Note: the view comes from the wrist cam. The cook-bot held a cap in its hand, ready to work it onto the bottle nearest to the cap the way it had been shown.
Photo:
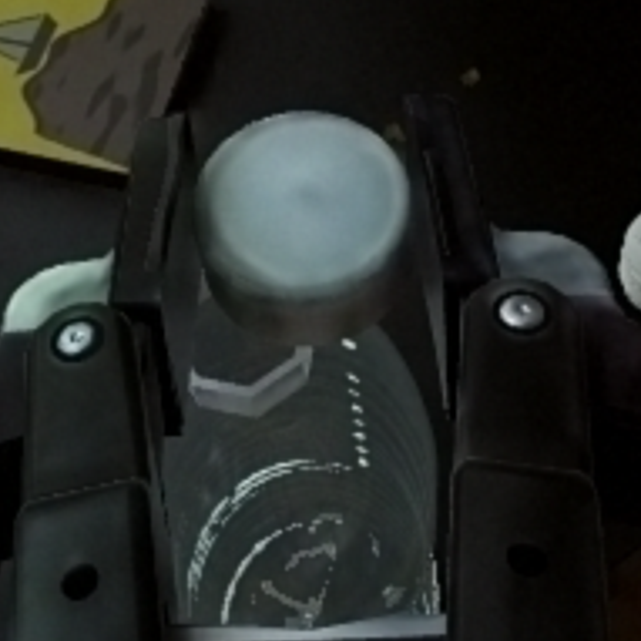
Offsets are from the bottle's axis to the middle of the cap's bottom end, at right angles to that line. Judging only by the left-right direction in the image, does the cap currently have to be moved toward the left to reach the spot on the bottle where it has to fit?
Yes
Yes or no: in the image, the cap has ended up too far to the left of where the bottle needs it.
No
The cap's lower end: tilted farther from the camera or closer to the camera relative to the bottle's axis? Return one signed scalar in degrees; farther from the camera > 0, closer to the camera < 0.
-4
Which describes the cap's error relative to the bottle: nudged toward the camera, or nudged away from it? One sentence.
It's nudged toward the camera.
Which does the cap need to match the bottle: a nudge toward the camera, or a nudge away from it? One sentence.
It needs a nudge away from the camera.
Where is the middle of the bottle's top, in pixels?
(238, 319)
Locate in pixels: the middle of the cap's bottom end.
(307, 246)
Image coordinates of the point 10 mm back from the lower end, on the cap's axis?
(300, 204)
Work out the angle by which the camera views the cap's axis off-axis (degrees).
32 degrees
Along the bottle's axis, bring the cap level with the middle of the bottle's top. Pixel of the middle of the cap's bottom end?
(320, 335)
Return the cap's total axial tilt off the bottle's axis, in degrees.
4 degrees
